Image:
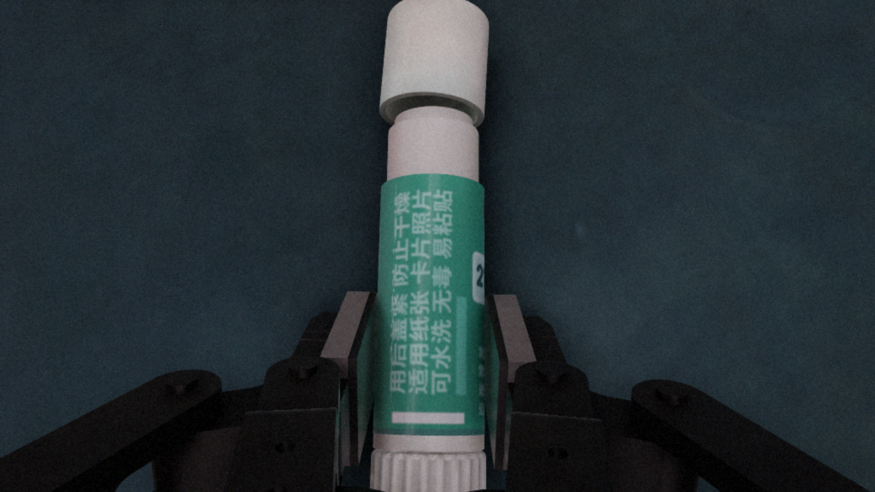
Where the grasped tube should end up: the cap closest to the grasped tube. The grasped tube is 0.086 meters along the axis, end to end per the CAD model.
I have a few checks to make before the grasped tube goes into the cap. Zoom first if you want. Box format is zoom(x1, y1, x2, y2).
zoom(220, 0, 650, 430)
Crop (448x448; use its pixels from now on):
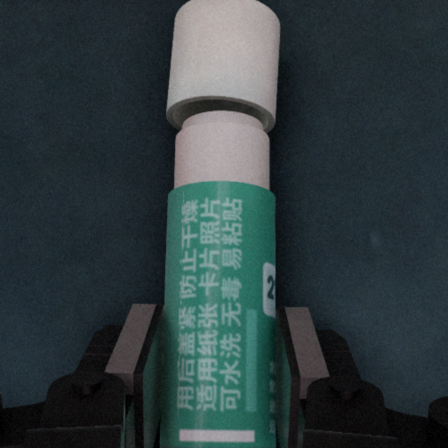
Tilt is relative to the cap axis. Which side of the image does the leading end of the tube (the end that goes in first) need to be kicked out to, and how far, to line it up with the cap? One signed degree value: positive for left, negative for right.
-3°
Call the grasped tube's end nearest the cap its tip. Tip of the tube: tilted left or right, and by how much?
Left by 3°
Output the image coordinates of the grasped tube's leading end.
(222, 127)
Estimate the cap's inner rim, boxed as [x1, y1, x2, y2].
[173, 99, 267, 139]
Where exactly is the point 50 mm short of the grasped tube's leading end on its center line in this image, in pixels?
(219, 346)
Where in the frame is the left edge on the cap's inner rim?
(173, 116)
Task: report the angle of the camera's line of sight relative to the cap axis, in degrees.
66°
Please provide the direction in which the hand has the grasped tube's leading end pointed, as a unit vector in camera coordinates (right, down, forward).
[0.01, -0.97, 0.22]
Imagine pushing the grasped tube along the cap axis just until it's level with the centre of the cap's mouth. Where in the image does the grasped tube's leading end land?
(223, 120)
